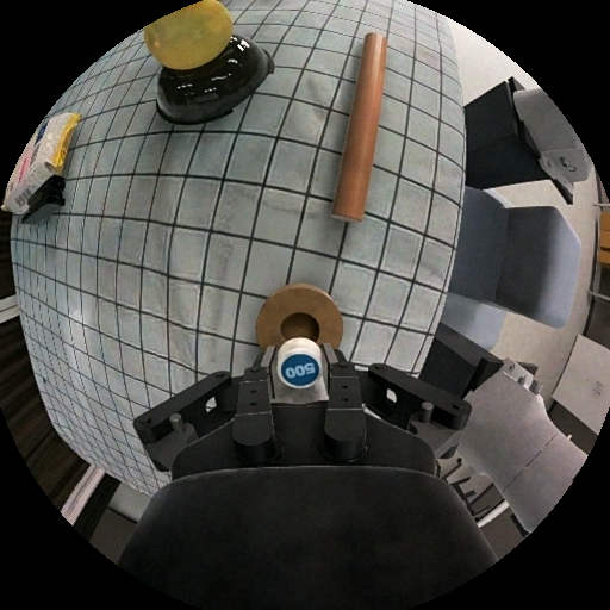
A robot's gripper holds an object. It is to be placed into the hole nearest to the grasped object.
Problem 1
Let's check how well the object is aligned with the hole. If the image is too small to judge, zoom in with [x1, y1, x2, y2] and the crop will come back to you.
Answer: [240, 280, 360, 400]
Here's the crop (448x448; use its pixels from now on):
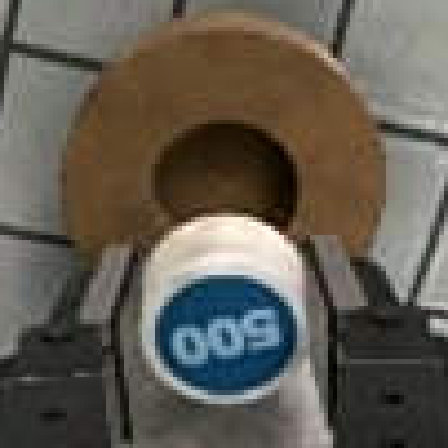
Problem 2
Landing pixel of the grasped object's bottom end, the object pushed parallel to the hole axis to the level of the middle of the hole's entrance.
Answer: (221, 228)
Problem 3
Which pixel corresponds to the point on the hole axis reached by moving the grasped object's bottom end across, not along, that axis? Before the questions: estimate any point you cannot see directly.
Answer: (228, 250)
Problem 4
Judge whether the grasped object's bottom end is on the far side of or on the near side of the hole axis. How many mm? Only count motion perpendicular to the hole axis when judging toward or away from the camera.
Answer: Far side, 8.4 mm
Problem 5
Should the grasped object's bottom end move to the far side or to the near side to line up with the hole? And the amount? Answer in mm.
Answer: Near side, 8.4 mm
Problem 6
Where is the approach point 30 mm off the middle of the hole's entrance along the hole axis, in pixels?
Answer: (228, 253)
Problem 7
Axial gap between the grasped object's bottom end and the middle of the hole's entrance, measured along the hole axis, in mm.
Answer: Can't tell exactly at this size: about 20 to 39 mm. A closer look would settle it.
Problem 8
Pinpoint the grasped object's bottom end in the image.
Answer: (224, 289)
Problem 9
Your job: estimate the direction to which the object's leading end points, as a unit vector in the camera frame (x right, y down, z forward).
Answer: [-0.04, -0.27, 0.96]
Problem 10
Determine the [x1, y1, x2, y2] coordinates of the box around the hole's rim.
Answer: [148, 120, 299, 260]
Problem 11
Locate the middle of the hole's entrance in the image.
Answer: (224, 192)
